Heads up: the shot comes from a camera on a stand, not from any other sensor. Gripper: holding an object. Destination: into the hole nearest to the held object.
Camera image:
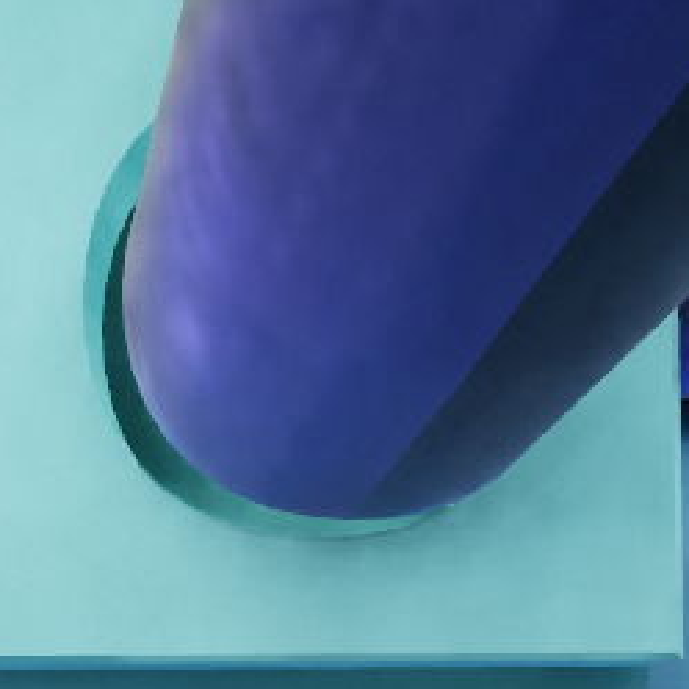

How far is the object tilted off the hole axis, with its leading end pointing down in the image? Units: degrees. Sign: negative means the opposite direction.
6

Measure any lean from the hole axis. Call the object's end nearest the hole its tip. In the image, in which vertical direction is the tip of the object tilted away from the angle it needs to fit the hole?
Down

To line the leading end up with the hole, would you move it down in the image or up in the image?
up

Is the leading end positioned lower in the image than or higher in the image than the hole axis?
lower

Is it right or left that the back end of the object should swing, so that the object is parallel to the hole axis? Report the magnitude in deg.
left, 9°

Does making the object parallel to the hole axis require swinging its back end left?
yes
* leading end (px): [344, 304]
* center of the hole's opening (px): [320, 297]
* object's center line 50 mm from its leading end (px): [483, 58]

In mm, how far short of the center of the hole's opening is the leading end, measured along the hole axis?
Unclear when looking along the axis: probably 0 to 17 mm. A side view would settle it.
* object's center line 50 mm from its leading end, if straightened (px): [338, 152]
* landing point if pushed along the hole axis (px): [345, 327]
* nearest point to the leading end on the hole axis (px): [318, 271]
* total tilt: 11°
